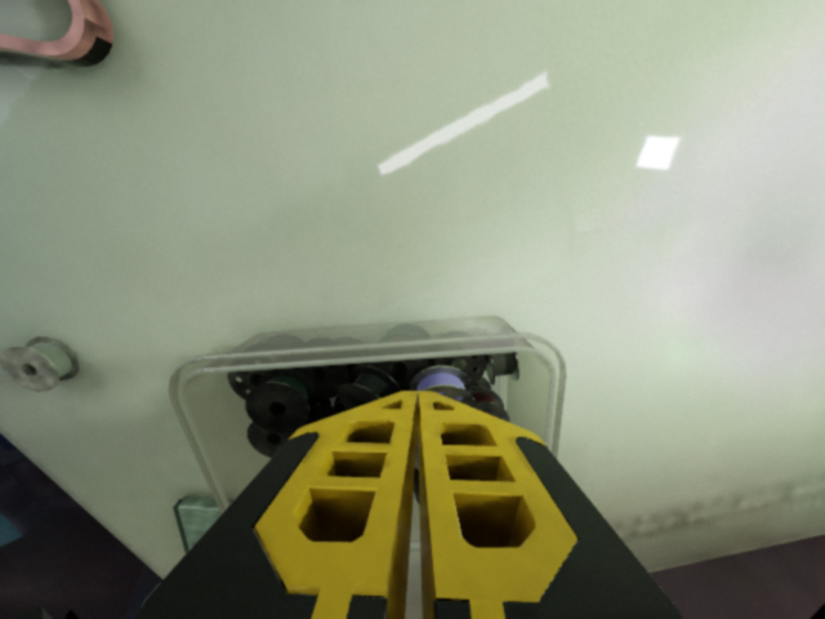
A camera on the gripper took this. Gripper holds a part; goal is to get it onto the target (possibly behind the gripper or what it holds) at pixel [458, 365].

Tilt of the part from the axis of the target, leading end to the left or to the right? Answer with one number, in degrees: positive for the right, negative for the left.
+2
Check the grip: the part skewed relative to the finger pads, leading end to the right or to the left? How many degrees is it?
Hard to tell from this view: somewhere between 6 degrees left and 33 degrees right. A closer look or another angle would help.
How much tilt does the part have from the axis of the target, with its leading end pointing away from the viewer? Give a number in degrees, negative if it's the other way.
-11
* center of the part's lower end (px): (440, 388)
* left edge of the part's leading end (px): (410, 392)
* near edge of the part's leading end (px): (435, 365)
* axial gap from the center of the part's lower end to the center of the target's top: 13.6 mm
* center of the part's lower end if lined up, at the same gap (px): (464, 386)
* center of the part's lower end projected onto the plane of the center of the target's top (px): (437, 367)
